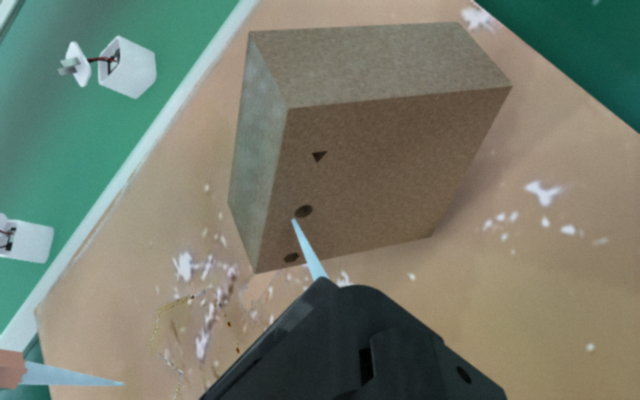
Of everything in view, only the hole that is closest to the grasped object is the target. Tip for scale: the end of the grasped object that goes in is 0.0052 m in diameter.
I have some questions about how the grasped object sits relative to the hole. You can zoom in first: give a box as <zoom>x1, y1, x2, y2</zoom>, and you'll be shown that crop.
<zoom>250, 190, 370, 310</zoom>
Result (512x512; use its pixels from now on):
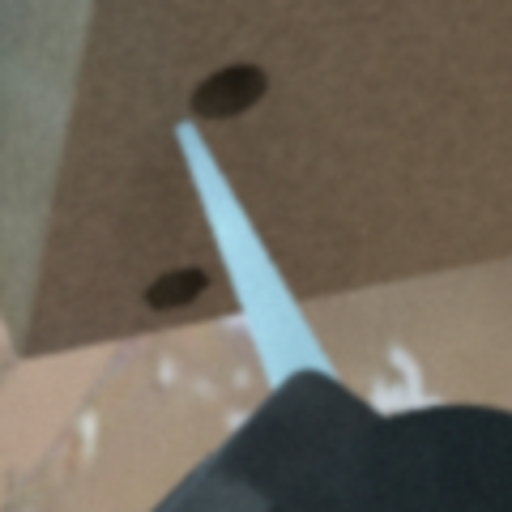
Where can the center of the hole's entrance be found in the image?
x=229, y=92
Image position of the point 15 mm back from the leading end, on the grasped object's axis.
x=247, y=261
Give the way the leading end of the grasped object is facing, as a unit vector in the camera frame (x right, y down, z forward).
[-0.35, -0.66, 0.67]
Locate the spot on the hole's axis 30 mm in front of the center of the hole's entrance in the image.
x=371, y=396
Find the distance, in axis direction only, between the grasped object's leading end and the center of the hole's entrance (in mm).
1.1
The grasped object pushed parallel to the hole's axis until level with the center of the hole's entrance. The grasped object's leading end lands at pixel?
x=180, y=117
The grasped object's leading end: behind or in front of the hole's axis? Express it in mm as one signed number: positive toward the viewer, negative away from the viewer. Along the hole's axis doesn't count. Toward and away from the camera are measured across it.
-0.3
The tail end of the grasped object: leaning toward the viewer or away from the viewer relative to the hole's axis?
Toward
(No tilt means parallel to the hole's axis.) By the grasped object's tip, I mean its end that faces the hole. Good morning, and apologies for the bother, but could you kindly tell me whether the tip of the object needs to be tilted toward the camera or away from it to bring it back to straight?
Toward
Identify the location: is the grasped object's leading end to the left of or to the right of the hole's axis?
Left
